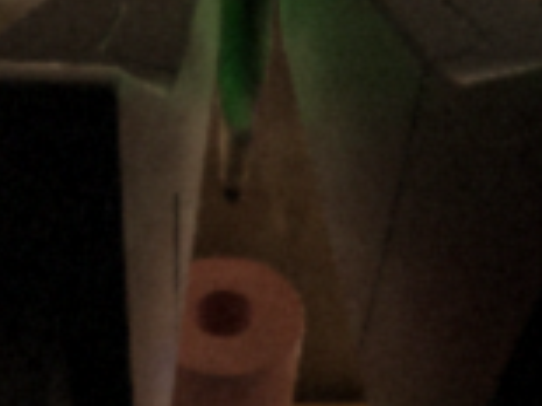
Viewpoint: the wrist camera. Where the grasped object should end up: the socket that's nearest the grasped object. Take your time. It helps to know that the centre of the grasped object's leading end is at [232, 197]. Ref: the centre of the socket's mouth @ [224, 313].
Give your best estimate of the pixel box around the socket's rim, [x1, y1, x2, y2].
[193, 290, 255, 337]
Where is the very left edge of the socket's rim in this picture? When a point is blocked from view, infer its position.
[193, 312]
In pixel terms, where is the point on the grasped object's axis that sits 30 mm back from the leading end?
[242, 27]
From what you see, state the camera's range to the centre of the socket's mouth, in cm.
16.2 cm
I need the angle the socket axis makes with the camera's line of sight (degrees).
37 degrees
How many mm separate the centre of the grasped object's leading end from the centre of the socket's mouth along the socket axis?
31.8 mm
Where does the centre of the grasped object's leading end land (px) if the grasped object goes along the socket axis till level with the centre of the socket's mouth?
[226, 324]
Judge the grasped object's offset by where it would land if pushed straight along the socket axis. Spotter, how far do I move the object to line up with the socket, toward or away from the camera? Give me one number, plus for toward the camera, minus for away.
-2.4 mm
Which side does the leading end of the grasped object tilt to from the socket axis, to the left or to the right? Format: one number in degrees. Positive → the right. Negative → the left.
-1
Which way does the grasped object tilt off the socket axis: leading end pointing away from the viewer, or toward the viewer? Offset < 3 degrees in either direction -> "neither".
neither
